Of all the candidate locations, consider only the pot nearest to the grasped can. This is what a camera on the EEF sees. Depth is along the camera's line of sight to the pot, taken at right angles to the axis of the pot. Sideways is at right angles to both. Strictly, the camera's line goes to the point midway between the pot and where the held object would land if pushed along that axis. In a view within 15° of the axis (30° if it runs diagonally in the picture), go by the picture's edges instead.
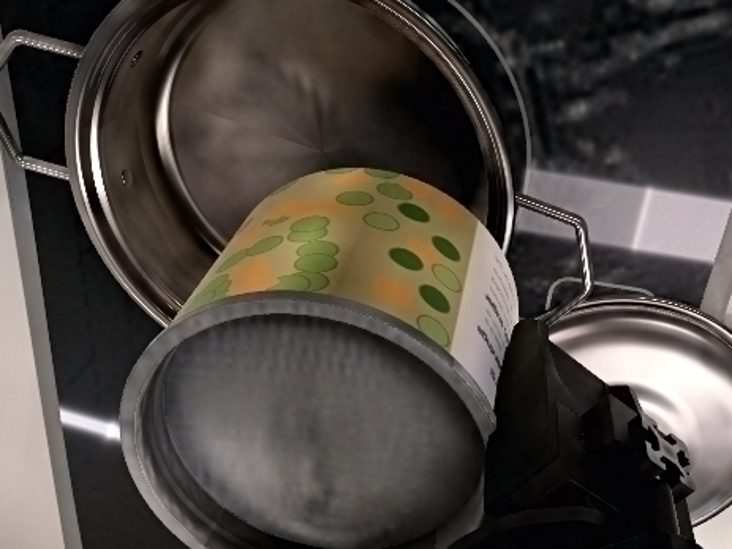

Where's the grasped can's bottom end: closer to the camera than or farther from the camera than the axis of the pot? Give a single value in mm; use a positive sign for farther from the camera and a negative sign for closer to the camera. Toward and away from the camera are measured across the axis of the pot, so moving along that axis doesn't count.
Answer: 8.4
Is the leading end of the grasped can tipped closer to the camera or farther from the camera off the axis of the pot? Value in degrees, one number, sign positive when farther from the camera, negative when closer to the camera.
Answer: 0
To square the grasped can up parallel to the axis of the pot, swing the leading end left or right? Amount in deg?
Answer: 0°
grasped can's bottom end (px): [372, 307]
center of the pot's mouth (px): [289, 200]
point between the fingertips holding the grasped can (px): [463, 447]
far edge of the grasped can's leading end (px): [315, 407]
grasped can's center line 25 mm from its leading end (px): [348, 370]
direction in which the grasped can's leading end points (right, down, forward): [0.08, -0.57, 0.82]
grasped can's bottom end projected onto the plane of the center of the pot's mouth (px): [380, 285]
